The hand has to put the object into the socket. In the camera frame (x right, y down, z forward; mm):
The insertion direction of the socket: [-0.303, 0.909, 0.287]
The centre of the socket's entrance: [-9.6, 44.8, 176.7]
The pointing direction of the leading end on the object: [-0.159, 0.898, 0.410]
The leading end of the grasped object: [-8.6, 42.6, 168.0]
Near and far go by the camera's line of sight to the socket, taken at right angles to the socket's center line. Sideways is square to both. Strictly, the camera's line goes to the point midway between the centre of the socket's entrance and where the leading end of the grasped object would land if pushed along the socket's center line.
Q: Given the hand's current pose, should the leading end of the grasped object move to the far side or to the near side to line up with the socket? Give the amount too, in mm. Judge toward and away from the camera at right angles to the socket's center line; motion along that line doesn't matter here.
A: Far side, 7.7 mm
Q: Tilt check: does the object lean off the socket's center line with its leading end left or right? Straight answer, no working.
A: Right
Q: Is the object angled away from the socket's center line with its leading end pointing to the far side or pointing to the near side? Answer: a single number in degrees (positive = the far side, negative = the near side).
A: 8.0
